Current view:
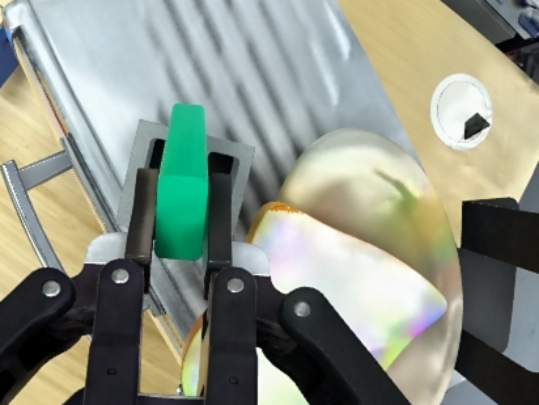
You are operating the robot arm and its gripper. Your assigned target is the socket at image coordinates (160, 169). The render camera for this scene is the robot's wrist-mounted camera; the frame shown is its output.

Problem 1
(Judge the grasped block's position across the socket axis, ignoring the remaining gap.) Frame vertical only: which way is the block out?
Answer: Toward the top

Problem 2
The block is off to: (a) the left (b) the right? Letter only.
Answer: b

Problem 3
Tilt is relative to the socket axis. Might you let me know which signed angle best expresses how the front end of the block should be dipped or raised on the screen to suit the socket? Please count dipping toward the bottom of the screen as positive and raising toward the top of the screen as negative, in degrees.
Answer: +18°

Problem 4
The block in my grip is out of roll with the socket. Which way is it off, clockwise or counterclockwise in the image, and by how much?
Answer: Counterclockwise, by 9°.
